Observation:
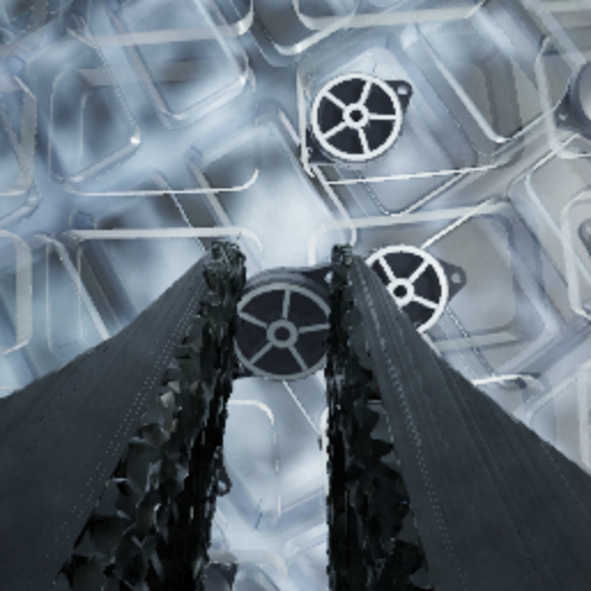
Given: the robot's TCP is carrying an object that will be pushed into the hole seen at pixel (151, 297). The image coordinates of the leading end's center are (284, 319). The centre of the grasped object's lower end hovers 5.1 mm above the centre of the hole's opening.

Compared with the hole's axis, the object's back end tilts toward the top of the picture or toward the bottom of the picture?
down
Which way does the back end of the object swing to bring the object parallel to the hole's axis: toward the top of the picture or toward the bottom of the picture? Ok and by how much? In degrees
up, 18°
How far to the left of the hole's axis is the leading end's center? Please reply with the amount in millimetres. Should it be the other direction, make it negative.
-24.8
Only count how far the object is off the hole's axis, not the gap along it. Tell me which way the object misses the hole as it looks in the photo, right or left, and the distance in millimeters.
Right, 24.8 millimeters
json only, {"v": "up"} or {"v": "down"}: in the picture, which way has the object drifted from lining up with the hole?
{"v": "down"}
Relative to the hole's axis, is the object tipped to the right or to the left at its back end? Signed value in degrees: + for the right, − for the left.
+1
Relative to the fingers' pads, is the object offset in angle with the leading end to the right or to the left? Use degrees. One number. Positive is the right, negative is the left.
+1
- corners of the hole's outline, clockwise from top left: (48, 227), (261, 222), (270, 367), (51, 362)
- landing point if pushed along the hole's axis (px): (286, 317)
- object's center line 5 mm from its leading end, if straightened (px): (282, 321)
